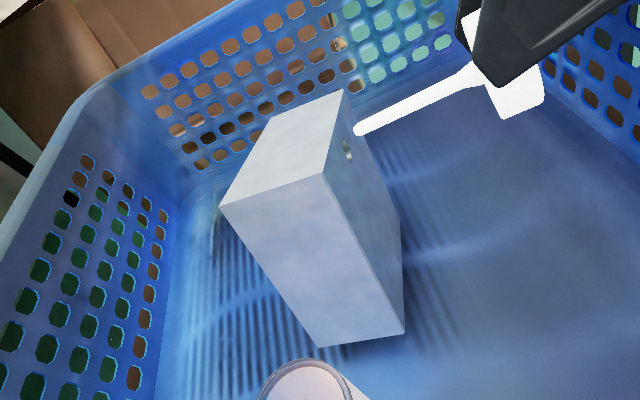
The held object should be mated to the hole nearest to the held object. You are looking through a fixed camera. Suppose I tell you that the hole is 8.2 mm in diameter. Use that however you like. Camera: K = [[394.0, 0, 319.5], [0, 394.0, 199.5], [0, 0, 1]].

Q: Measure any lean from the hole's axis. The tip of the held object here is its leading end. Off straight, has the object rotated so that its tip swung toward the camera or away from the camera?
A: Away from the camera
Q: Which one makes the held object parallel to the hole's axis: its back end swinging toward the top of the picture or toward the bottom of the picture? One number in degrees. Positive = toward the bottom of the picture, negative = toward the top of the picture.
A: 6
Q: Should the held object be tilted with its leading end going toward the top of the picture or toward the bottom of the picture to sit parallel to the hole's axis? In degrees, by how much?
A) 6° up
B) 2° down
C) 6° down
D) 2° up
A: A
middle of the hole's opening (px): [347, 151]
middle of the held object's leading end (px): [355, 131]
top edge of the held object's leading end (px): [352, 126]
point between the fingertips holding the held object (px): [473, 57]
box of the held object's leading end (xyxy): [352, 126, 358, 137]
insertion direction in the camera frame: [-0.90, 0.28, 0.34]
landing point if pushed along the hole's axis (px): [342, 136]
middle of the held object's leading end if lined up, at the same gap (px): [360, 146]
